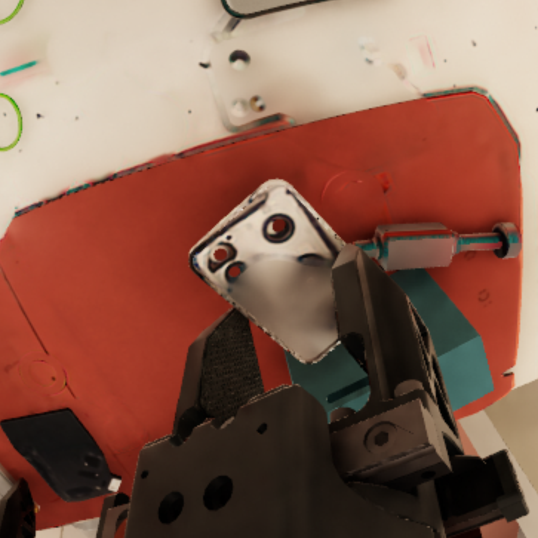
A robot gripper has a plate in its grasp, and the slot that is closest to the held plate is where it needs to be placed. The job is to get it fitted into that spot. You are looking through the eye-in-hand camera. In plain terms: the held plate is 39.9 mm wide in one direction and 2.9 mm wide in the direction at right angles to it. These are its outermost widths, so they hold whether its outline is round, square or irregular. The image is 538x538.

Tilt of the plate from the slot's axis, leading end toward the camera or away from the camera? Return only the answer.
Away
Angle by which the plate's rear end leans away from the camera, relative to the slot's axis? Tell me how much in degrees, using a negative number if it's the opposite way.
-3
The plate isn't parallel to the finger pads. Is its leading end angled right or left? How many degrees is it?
6° right
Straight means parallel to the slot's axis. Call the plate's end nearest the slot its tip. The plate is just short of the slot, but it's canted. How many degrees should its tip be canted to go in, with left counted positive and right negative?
+14°
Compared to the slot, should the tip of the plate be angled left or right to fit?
Left.
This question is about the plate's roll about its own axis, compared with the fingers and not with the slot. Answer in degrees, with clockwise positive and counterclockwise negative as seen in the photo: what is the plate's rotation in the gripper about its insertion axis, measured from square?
-15°
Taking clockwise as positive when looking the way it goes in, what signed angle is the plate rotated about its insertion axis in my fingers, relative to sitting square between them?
-15°
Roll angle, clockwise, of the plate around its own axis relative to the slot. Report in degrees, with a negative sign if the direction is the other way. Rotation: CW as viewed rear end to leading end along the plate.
-4
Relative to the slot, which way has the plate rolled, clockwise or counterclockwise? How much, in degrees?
4° counterclockwise
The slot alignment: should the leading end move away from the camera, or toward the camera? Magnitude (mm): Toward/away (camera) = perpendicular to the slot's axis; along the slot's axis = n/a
0.2 mm toward
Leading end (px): (350,332)
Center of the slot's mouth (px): (374,376)
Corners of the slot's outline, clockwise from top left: (325,396), (420,349), (424,356), (328,404)
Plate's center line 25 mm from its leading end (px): (307,291)
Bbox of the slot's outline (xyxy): [325, 349, 424, 404]
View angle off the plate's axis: 51°
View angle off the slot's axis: 46°
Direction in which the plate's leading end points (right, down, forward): [0.60, 0.57, 0.57]
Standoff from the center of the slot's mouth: 24.9 mm
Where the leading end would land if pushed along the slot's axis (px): (373,377)
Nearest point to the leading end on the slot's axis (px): (351,332)
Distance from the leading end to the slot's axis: 0.5 mm
